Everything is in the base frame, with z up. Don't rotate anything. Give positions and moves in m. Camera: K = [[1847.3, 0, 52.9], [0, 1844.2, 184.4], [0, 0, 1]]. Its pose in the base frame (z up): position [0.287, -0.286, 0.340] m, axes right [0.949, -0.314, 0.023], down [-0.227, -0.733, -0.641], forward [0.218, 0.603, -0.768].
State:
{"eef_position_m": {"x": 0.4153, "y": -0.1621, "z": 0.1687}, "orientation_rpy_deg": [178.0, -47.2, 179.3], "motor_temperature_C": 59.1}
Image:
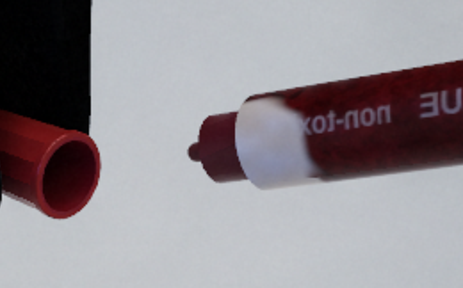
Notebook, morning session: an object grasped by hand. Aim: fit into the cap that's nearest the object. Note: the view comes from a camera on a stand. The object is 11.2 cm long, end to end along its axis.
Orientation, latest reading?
[178.0, -47.2, 179.3]

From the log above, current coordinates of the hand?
{"x": 0.4153, "y": -0.1621, "z": 0.1687}
